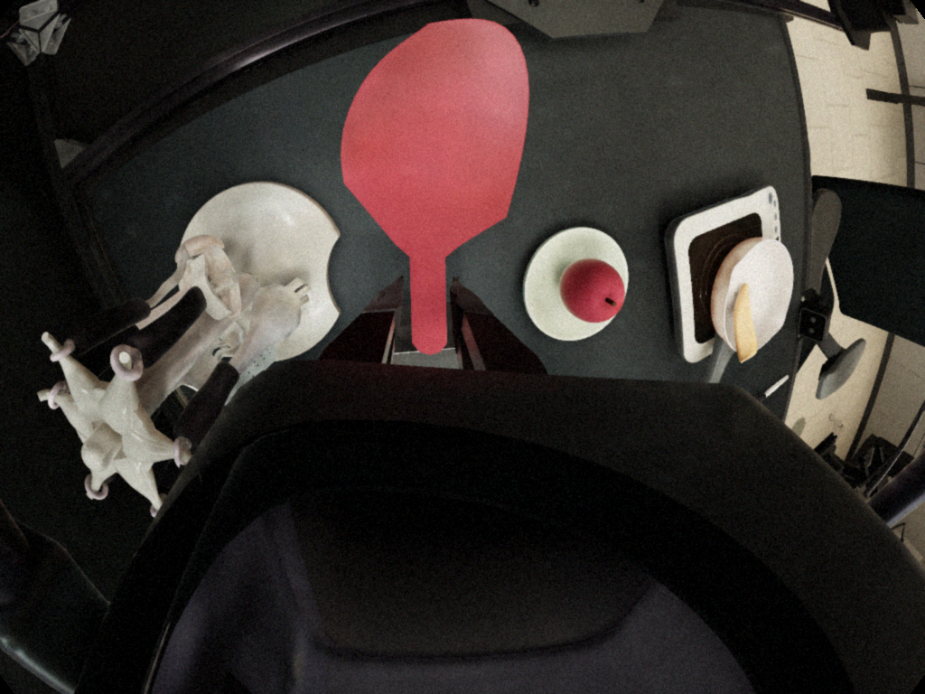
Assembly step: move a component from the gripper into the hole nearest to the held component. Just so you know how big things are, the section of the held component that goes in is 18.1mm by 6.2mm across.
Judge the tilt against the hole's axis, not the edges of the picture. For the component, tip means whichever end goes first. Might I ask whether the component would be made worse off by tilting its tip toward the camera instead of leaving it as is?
No
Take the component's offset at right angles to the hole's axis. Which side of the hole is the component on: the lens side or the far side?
the lens side
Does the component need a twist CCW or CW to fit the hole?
It needs a 9° twist CCW.
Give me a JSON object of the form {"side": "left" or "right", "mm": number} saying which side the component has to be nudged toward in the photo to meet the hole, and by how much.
{"side": "left", "mm": 6.0}
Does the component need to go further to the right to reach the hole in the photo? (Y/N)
N
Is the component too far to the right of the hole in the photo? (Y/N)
Y
